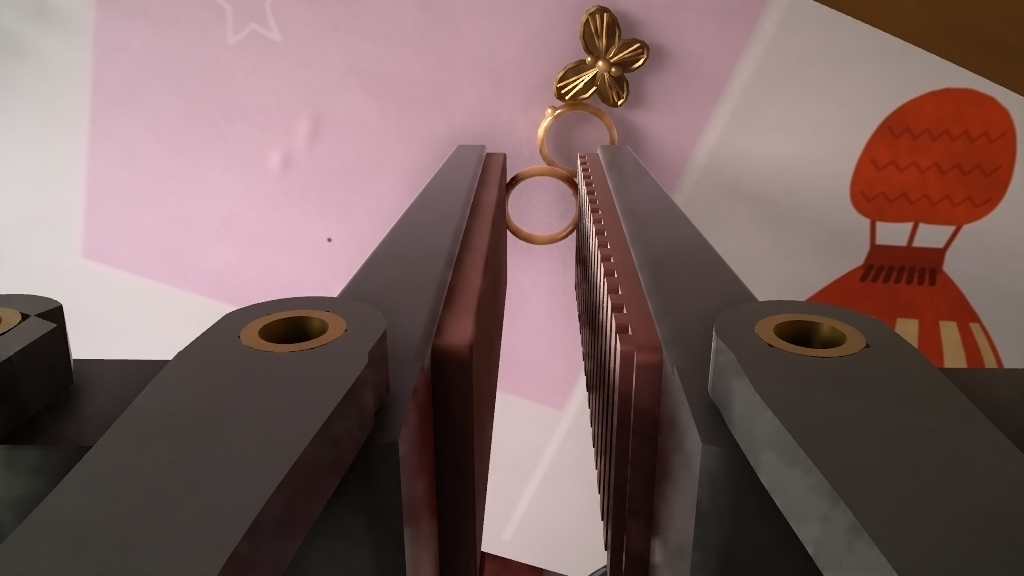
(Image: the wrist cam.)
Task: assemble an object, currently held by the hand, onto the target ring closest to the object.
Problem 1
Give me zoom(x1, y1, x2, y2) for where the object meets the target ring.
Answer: zoom(470, 40, 690, 260)
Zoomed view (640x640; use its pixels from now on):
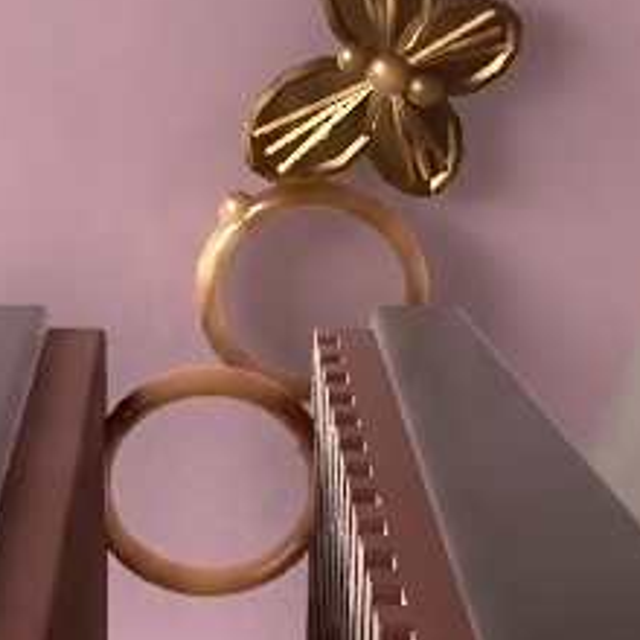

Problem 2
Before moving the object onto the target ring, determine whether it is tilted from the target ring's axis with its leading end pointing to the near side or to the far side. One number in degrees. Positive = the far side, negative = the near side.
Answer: 1

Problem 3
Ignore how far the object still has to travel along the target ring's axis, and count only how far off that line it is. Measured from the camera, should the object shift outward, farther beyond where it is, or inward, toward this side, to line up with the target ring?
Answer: Inward

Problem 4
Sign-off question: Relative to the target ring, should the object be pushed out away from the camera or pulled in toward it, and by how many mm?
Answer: In toward the camera, 5 mm

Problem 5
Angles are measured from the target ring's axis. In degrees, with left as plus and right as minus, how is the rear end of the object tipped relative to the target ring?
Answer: -3°

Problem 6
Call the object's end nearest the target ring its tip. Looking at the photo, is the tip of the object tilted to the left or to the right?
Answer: To the left.

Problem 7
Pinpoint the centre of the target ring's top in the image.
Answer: (305, 297)

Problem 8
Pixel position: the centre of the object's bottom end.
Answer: (215, 471)

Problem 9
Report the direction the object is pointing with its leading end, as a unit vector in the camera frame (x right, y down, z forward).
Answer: [0.02, -0.52, 0.85]

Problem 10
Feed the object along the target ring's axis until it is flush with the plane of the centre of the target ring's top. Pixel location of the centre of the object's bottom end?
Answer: (225, 381)

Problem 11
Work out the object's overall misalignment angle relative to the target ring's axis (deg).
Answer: 4
